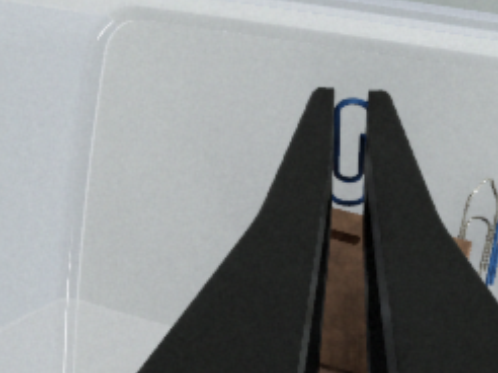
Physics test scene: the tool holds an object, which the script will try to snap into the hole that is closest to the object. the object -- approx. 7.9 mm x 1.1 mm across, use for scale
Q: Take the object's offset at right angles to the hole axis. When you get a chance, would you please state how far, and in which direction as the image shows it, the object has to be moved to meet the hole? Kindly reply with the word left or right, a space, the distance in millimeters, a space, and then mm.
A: left 1.6 mm
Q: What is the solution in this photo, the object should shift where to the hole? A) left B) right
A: A
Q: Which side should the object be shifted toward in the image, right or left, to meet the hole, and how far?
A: Left, 1.6 mm
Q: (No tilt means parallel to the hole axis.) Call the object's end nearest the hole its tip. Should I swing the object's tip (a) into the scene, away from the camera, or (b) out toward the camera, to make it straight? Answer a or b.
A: b
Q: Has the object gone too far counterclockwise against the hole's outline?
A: Yes
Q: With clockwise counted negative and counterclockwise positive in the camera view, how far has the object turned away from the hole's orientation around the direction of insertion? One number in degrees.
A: +14°
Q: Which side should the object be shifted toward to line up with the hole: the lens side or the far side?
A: the far side
